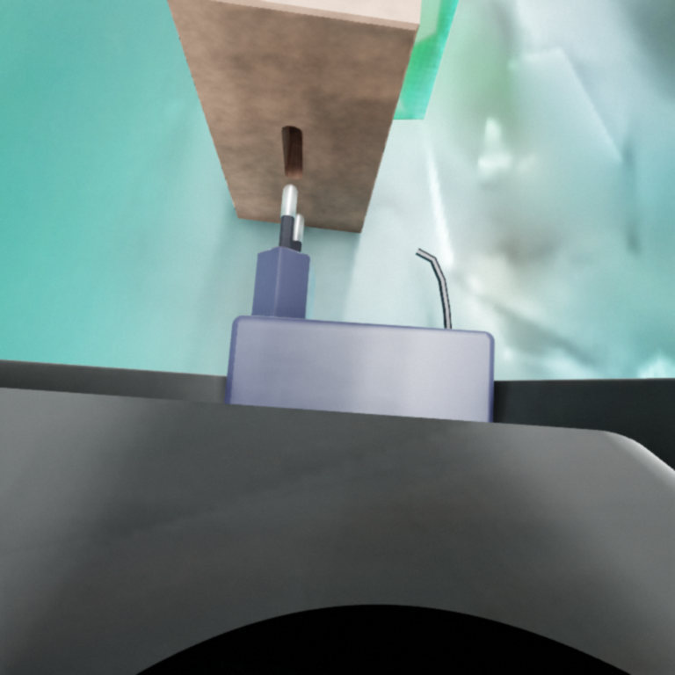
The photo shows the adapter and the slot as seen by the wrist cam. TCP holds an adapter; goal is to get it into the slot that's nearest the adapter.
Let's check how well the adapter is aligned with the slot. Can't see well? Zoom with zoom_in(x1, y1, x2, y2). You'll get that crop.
zoom_in(100, 40, 510, 450)
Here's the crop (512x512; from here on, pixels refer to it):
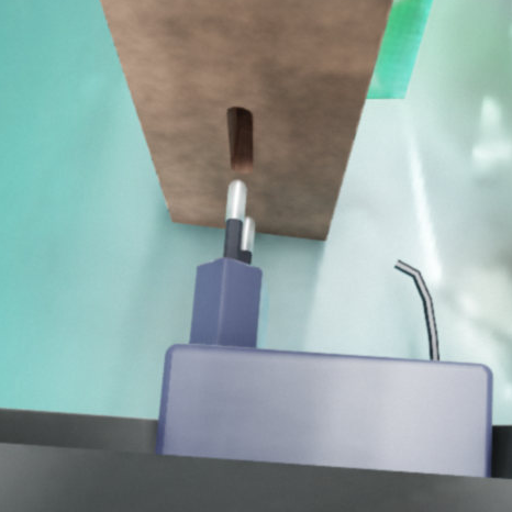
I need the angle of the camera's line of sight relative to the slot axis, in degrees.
56 degrees
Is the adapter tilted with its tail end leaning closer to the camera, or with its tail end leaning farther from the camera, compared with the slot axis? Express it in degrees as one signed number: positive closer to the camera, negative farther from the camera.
-5
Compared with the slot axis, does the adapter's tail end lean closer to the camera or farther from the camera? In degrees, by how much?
farther, 5 degrees
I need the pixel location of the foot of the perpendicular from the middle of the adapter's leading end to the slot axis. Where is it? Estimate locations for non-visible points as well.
(234, 189)
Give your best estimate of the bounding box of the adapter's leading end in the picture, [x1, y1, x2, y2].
[230, 177, 255, 219]
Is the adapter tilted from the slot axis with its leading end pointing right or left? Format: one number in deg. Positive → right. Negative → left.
-2
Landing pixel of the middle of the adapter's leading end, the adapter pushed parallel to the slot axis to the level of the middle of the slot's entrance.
(249, 155)
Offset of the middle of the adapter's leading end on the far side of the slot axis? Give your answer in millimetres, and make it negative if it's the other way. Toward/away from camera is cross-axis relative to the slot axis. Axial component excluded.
4
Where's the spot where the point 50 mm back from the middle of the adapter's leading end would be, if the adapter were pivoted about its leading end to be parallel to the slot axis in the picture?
(215, 417)
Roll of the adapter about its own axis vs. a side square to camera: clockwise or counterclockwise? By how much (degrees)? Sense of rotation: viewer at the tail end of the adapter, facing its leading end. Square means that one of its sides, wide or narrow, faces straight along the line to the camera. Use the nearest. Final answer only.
counterclockwise, 9 degrees
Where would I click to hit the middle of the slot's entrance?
(240, 143)
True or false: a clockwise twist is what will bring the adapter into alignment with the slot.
True
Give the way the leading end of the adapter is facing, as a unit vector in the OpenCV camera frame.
[0.07, -0.99, 0.12]
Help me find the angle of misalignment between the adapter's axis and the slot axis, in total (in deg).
5 degrees
